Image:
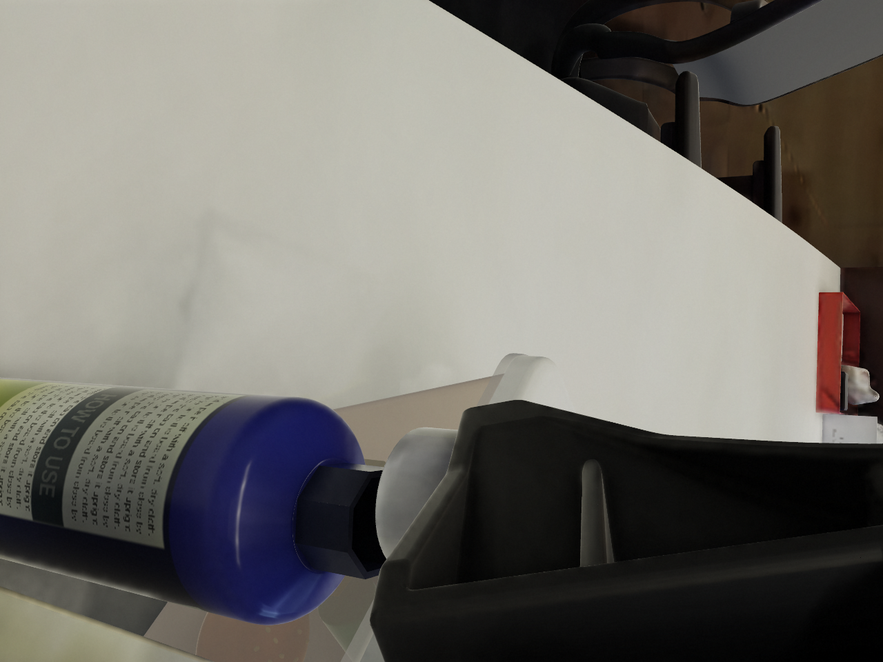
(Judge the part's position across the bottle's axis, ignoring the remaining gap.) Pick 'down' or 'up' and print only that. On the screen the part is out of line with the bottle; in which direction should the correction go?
down

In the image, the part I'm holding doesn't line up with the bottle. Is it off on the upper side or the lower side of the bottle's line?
upper

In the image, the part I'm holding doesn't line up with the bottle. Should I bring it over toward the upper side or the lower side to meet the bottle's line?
lower

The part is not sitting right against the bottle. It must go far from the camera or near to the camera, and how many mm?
Far from the camera, by 3.5 mm.

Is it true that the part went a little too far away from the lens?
No
